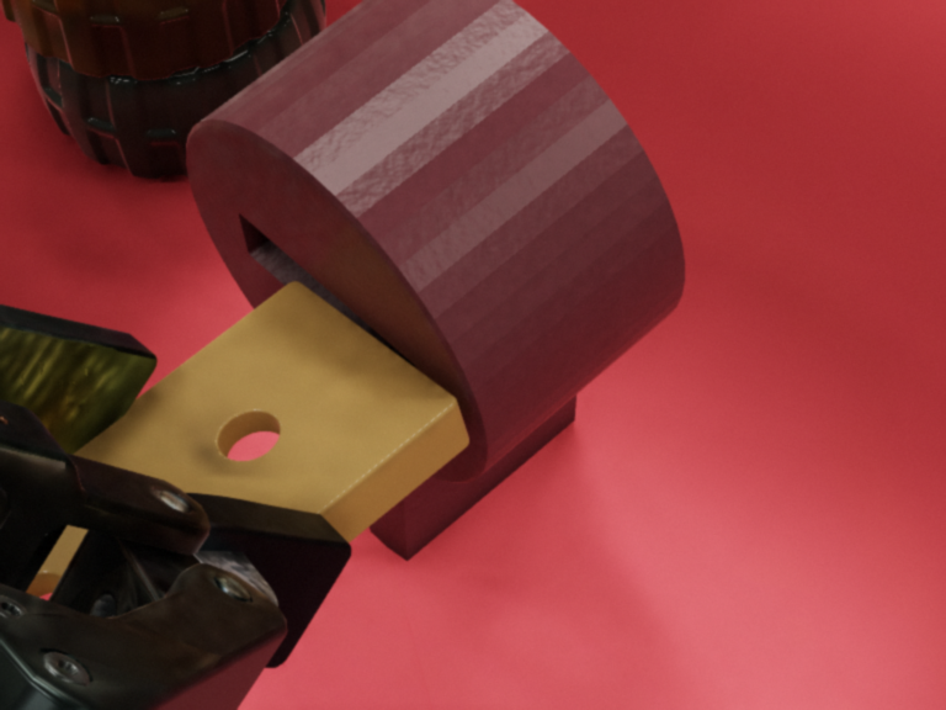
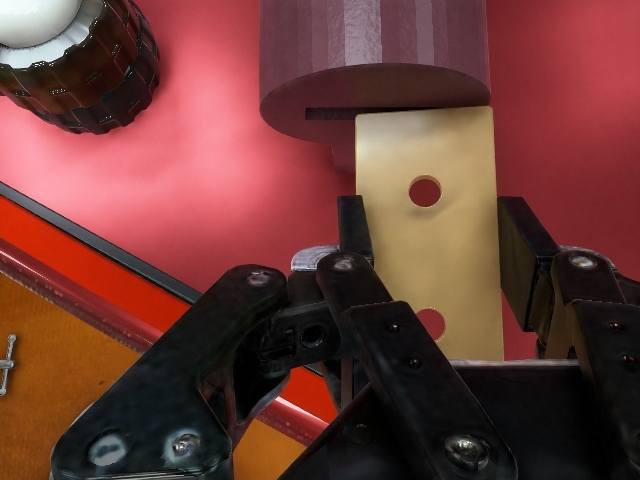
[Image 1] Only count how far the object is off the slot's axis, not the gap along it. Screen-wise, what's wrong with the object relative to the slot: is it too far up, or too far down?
It's too far down on the screen.
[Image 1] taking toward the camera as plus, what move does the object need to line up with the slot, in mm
-10 mm
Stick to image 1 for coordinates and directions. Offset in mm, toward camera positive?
10 mm
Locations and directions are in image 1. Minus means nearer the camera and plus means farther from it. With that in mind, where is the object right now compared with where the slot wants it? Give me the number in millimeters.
-10 mm
